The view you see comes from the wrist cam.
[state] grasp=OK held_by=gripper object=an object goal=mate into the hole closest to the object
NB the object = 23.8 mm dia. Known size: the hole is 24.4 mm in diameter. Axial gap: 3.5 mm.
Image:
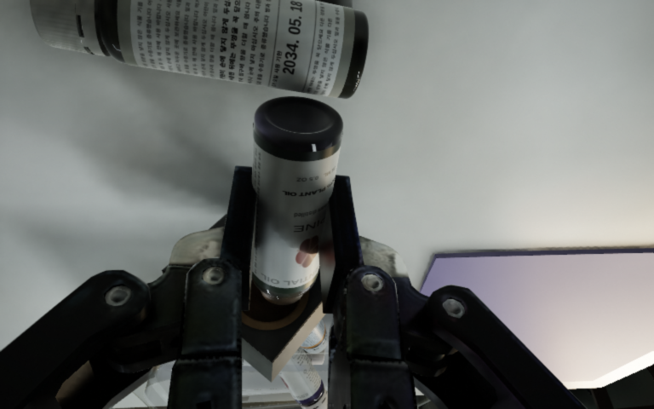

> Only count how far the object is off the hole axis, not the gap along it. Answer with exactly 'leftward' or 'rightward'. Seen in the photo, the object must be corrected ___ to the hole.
leftward

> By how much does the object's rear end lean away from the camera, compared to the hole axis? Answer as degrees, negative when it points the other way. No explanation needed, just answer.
15

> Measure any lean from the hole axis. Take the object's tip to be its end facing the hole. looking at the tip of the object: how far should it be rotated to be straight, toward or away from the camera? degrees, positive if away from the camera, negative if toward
+15°

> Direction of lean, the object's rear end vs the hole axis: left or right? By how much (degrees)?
1° right
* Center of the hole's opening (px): (268, 289)
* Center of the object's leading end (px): (282, 287)
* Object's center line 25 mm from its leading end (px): (287, 238)
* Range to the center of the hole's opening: 16.2 cm
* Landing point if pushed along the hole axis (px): (282, 291)
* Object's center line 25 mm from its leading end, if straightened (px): (285, 253)
